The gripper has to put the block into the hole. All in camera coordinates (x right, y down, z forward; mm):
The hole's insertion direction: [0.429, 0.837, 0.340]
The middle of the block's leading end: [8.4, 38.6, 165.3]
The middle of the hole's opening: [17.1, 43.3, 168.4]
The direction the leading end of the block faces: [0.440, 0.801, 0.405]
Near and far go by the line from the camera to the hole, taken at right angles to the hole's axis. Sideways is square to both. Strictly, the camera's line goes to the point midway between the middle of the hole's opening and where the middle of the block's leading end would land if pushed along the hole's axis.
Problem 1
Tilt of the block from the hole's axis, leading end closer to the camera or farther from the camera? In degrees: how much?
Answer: 4 degrees farther
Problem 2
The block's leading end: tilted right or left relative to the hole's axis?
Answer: right
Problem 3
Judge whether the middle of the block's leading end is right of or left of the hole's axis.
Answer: left
